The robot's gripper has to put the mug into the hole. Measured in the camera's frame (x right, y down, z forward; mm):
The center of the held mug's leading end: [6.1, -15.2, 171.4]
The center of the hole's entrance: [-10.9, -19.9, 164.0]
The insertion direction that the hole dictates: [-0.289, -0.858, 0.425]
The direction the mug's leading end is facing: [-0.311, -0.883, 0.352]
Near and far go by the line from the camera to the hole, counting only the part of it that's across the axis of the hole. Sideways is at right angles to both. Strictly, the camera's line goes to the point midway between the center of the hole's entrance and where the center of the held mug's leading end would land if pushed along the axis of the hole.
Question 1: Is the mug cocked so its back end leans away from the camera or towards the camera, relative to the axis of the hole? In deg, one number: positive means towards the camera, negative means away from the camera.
-5
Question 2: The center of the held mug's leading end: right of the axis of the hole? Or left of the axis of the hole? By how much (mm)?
Right, 14.4 mm
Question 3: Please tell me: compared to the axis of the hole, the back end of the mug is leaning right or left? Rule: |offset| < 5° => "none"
none
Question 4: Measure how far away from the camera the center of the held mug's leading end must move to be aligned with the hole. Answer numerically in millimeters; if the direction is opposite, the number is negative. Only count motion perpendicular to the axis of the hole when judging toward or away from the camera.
-11.3
